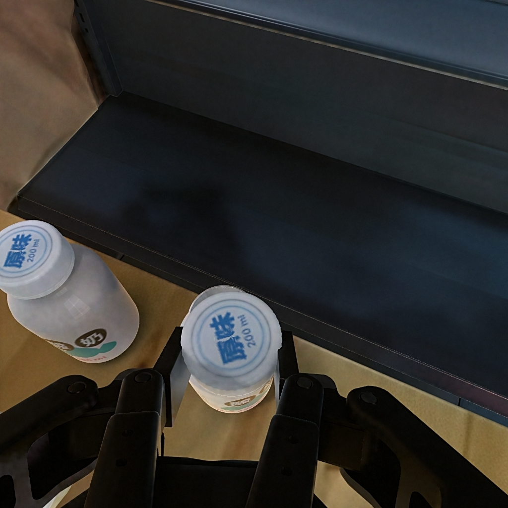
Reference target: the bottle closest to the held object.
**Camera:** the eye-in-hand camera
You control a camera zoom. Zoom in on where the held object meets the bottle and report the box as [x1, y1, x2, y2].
[120, 238, 390, 508]
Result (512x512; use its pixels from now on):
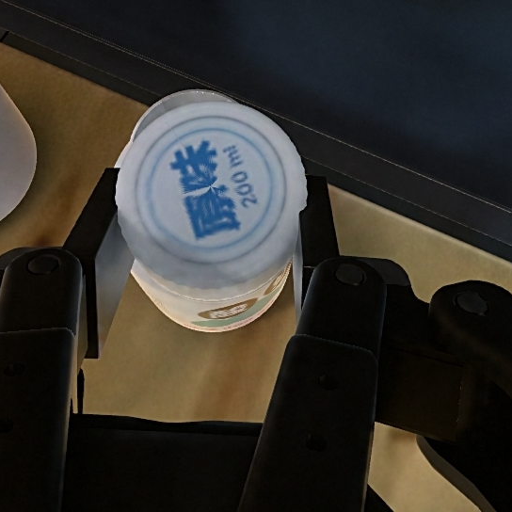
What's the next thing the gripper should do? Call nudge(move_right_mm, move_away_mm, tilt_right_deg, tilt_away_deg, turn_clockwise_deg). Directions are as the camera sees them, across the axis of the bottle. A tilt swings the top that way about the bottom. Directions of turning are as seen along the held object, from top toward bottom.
nudge(-2.1, 18.2, 0, 0, 0)
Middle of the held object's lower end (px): (215, 208)
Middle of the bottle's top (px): (195, 150)
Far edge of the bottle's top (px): (183, 89)
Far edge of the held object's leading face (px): (199, 126)
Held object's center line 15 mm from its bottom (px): (211, 189)
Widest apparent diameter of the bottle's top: 135 px
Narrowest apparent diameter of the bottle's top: 127 px
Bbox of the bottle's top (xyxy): [127, 88, 261, 216]
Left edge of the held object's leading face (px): (126, 227)
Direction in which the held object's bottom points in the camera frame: [0.01, 0.49, 0.87]
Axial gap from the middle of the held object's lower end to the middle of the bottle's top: 10.2 mm
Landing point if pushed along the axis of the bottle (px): (217, 220)
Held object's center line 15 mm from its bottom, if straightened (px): (211, 188)
